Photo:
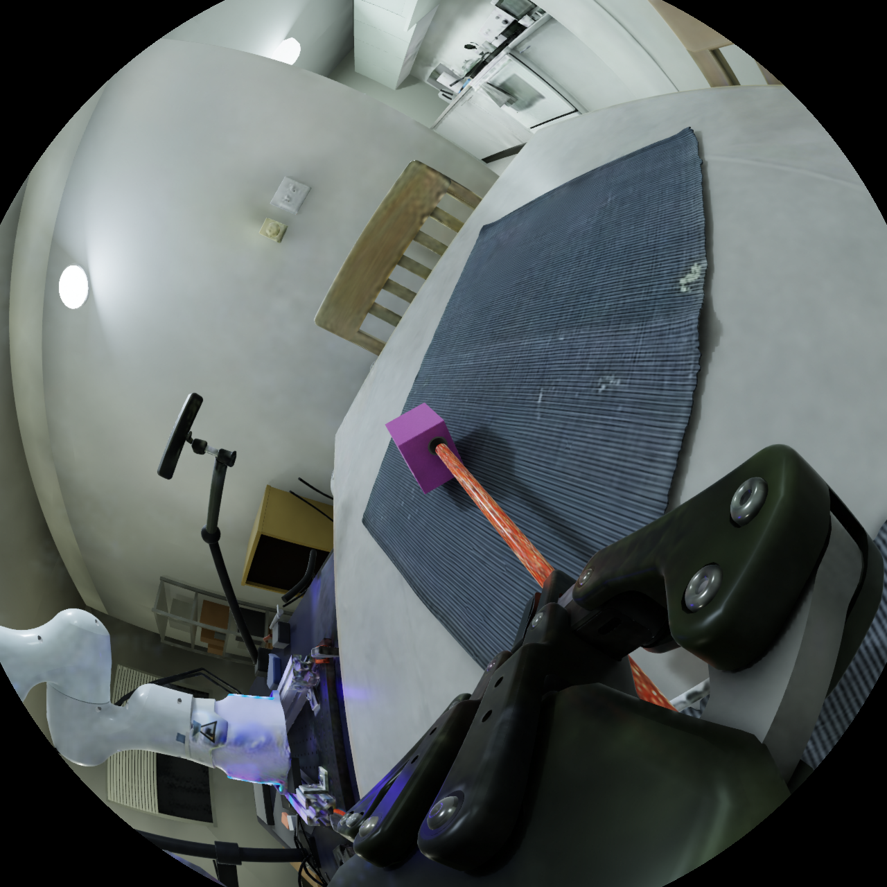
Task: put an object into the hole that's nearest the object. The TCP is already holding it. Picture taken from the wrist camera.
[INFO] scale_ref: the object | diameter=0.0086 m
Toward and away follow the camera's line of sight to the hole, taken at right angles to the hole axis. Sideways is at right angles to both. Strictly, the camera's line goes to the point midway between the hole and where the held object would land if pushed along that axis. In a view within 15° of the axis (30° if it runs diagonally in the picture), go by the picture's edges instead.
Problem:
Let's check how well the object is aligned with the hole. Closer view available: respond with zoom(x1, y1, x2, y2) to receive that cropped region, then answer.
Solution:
zoom(390, 380, 490, 480)
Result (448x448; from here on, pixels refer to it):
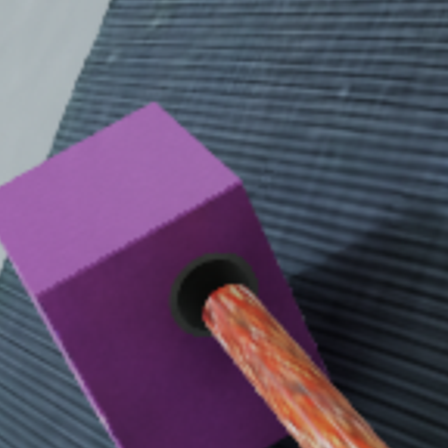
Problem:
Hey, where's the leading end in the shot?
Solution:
(228, 309)
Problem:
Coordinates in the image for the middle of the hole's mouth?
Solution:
(213, 295)
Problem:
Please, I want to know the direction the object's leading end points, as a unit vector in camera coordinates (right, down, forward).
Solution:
[-0.34, -0.39, 0.86]
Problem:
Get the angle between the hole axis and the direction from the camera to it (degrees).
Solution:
31°
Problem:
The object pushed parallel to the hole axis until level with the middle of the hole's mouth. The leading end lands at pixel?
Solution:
(207, 284)
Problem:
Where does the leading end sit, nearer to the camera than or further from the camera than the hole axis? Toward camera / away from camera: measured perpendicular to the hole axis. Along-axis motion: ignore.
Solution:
nearer
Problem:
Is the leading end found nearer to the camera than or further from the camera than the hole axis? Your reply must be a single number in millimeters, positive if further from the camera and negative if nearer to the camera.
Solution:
-2.4
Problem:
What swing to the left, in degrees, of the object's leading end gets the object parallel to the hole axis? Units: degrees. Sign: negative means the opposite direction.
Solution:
1
